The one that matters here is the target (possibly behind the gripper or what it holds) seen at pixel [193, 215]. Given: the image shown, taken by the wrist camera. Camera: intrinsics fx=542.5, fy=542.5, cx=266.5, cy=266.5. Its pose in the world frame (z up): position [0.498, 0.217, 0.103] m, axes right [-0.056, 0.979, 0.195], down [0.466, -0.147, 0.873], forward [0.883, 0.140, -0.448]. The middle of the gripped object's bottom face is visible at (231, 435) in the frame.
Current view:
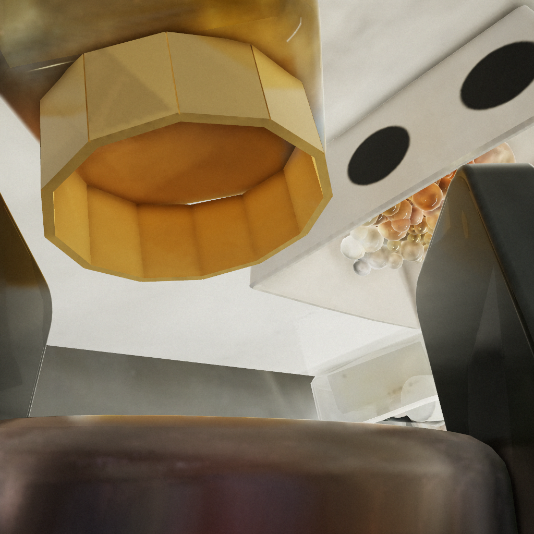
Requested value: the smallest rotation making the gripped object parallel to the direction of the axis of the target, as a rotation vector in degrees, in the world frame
[-12, -7, 0]

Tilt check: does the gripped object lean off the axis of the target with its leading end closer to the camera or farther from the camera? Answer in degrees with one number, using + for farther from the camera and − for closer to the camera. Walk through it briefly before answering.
If it were straight, the gripped object would be seen about 80° from end-on
It's seen about 86° from end-on
Its tail end leans 86 - 80 = 6° farther from the camera, so its leading end points closer to the camera
Final answer: -6

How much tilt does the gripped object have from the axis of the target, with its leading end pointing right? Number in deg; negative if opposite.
12

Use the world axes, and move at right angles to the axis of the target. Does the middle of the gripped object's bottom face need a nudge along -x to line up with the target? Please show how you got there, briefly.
Move right ≈ -0.2 mm, along [-0.03, 1.00, 0.00]
Move farther from the camera ≈ 10.8 mm, along [1.00, 0.03, 0.00]
x: -0.2 × -0.03 + 10.8 × 1.0 = 10.8 mm
Final answer: No

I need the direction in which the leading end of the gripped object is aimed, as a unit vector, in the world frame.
[-0.12, 0.21, -0.97]

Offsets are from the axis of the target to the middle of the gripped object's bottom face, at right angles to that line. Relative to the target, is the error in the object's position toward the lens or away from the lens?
Toward the lens

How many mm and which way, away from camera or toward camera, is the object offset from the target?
10.8 mm toward the camera.
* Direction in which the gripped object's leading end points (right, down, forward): [0.02, -0.93, 0.36]

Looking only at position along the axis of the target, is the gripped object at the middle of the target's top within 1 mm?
No
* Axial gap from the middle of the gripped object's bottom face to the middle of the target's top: 31.5 mm
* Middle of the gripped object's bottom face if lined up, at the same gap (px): (232, 453)
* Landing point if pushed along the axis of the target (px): (187, 165)
